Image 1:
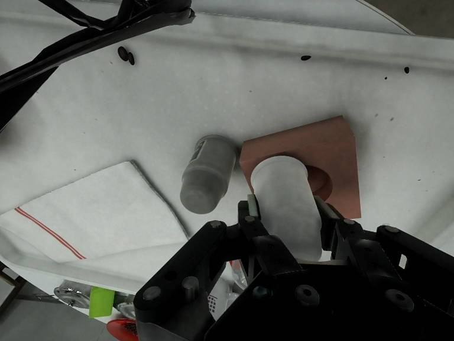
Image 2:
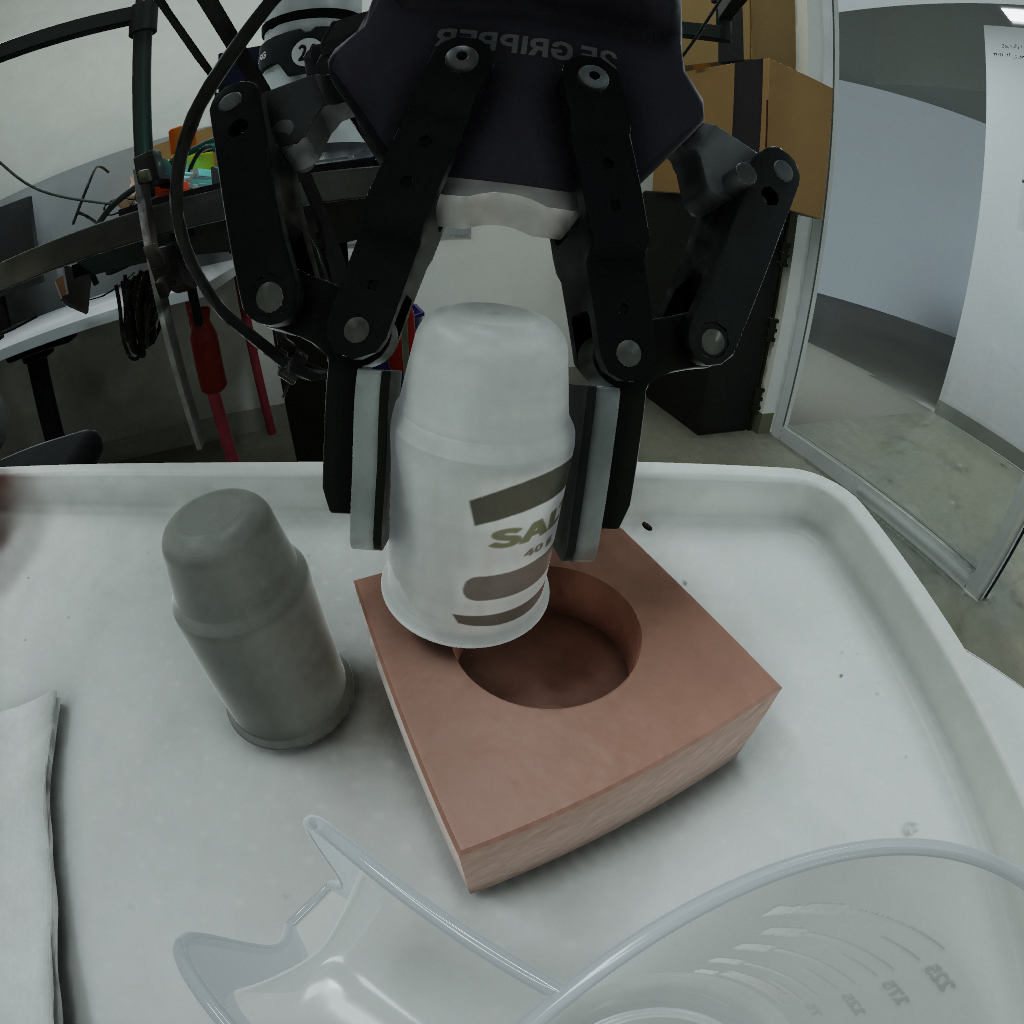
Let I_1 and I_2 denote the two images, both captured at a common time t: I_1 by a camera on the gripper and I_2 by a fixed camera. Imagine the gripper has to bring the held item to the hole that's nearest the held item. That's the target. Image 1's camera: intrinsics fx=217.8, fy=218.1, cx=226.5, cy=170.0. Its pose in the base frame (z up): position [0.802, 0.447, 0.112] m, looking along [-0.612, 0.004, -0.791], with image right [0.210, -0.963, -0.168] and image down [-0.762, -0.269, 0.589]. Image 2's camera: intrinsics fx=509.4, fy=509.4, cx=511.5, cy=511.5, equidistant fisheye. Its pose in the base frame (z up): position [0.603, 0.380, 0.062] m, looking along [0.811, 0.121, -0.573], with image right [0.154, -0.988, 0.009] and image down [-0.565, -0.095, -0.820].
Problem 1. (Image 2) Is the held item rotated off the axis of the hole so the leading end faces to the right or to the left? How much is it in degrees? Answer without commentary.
6.8° left

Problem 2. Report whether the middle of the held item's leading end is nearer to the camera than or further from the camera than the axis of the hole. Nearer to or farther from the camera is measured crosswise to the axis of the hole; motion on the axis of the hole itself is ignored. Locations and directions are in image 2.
further

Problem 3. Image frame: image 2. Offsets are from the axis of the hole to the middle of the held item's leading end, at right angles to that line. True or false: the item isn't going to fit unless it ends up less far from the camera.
True

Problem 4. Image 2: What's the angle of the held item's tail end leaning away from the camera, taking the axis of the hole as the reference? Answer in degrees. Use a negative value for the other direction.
-1.1
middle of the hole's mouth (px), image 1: [301, 188]
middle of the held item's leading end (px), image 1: [278, 177]
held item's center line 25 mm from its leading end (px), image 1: [283, 199]
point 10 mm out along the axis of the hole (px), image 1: [302, 197]
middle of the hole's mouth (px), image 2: [547, 628]
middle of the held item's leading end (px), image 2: [465, 586]
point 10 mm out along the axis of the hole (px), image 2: [549, 601]
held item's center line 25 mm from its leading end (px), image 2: [472, 511]
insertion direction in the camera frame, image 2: [-0.01, 0.82, 0.57]
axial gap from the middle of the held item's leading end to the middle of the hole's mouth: 3.8 mm
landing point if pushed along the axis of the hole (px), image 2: [466, 597]
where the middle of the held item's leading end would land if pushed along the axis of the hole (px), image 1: [278, 174]

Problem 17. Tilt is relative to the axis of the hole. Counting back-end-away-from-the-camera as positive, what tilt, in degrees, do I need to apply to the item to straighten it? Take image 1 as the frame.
-3.0 degrees

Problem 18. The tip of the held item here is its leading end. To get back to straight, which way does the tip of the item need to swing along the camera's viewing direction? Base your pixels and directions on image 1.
Away from the camera
